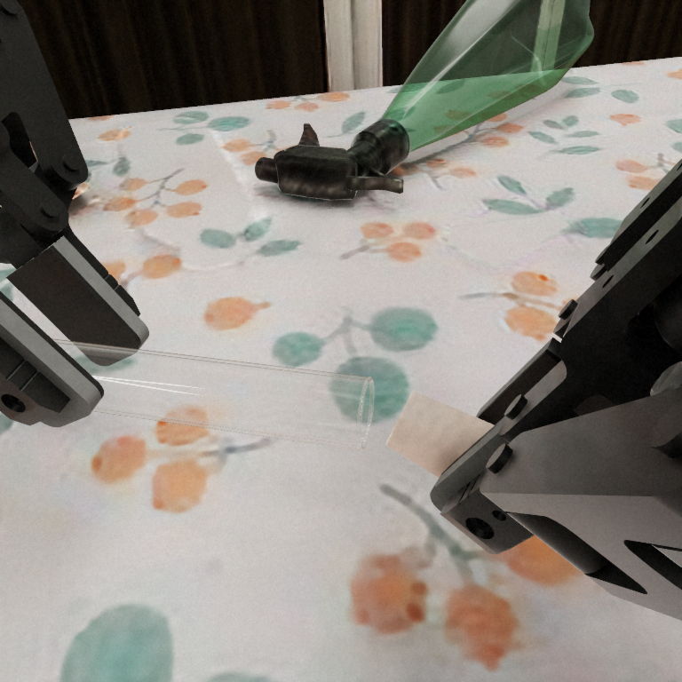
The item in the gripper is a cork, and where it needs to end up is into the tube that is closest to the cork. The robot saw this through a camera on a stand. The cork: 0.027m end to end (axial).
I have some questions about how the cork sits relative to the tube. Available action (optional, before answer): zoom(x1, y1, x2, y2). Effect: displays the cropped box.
zoom(330, 330, 520, 520)
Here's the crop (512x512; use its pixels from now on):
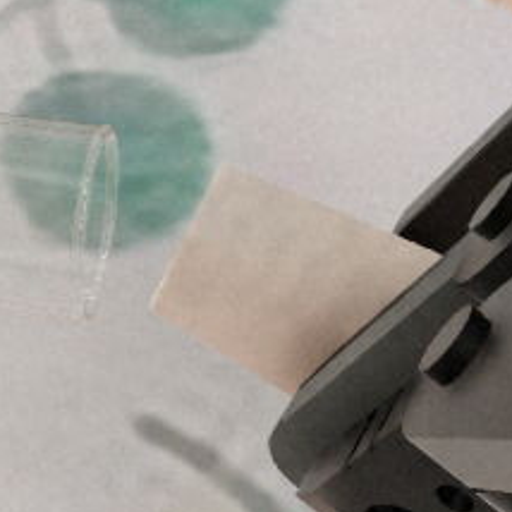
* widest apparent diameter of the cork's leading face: 168 px
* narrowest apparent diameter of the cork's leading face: 2 px
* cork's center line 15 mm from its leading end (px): (327, 308)
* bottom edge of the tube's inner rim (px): (89, 314)
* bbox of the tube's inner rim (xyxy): [83, 138, 117, 314]
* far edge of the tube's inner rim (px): (113, 227)
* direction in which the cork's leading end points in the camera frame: [-0.88, -0.45, 0.15]
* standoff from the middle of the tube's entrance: 8 mm
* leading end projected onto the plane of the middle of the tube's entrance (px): (100, 222)

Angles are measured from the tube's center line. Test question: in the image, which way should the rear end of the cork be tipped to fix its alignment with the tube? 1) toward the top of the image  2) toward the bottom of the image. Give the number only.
1

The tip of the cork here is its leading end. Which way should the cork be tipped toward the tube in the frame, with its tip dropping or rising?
dropping

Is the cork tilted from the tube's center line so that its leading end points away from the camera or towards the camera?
towards

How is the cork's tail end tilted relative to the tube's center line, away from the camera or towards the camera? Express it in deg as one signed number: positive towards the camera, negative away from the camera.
-5

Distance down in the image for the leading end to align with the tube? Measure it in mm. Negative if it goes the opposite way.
0
